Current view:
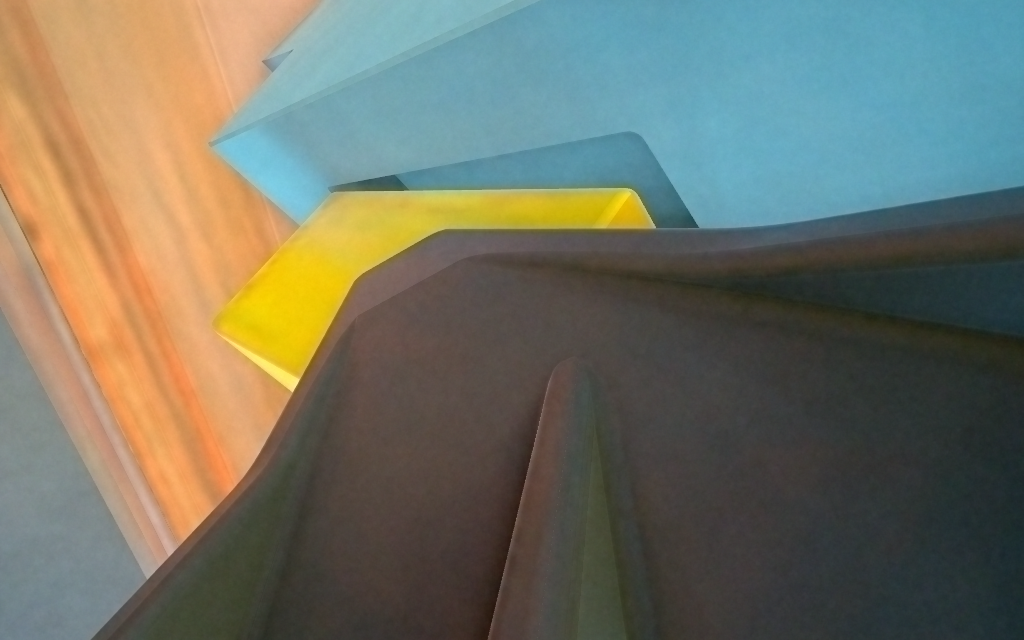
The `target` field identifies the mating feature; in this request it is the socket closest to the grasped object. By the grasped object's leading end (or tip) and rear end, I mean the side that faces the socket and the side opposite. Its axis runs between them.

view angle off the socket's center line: 65 deg
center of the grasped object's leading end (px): [504, 266]
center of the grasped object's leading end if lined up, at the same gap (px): [499, 265]
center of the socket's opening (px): [509, 251]
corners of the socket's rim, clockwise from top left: [325, 187], [637, 129], [770, 341], [451, 305]
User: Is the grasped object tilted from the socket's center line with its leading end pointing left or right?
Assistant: right
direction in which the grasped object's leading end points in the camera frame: [0.56, -0.76, 0.33]
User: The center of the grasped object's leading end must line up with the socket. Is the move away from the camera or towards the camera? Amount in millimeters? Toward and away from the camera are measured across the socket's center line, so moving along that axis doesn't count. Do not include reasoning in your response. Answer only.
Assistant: away, 0.6 mm
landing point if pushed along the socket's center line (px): [513, 251]
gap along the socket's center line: 2.6 mm
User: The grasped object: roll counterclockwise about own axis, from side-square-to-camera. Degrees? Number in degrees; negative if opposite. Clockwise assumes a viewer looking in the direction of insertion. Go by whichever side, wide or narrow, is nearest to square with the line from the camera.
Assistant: -33
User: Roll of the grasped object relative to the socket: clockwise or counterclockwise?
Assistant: clockwise
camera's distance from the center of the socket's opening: 8.6 cm
